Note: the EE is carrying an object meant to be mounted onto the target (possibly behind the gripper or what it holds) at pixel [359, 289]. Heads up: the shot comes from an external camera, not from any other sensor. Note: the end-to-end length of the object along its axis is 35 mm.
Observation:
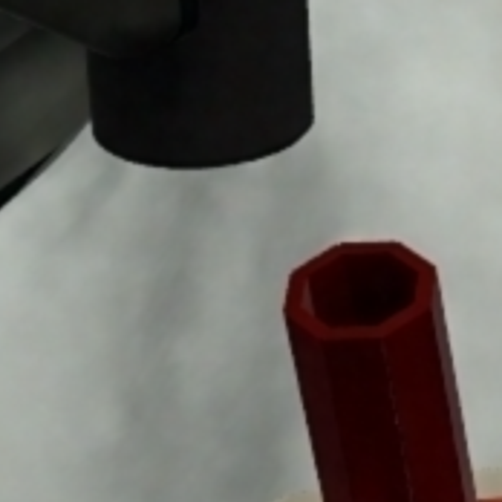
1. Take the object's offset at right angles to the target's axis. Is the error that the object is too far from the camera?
No
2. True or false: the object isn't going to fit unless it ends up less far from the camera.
False
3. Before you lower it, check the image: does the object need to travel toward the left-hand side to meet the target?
No
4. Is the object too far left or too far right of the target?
left
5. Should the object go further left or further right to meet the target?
right
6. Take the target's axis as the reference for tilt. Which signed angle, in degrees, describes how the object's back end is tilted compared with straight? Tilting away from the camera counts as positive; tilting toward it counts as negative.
+13°
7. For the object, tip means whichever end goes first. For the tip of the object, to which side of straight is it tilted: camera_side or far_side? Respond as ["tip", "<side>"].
["tip", "camera_side"]
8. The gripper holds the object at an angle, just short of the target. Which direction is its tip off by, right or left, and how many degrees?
Left, 7 degrees
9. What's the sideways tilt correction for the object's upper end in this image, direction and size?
Left, 7°
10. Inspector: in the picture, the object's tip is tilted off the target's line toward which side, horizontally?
Left
